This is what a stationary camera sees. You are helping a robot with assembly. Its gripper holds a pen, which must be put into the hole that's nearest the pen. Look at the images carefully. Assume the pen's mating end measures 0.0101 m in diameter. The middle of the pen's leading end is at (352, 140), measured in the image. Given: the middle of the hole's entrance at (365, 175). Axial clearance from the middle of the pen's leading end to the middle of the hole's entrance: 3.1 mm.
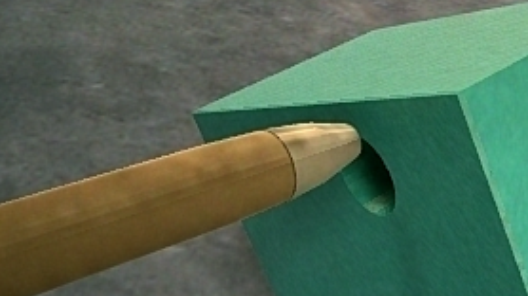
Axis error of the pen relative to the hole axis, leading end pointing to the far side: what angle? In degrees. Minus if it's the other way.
9
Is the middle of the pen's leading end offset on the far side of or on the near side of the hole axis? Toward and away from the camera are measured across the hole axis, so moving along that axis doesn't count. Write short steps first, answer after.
Leading end at (352, 140), hole at (365, 175)
Gap along the axis ≈ 3.1 mm
Pushed straight in, it lands at (369, 131)
Its miss has a component of 25.0 px to the near side
Scale that way ≈ 3.4 px/mm
Offset = 25.0 / 3.4 = 7.4 mm
So: near side
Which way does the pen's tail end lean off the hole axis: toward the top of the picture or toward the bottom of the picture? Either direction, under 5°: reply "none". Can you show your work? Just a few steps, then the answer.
Leading end at (352, 140)
30 mm back along its center line: (155, 205)
If it were straight, that would be at (157, 242)
The difference has a component of 32.6 px toward the top of the picture
At about 8.6 px/mm, that's 32.6 / 8.6 = 3.8 mm
Its tail end leans asin(3.8 / 30) = 7° that way, so its leading end points toward the bottom of the picture
So: up
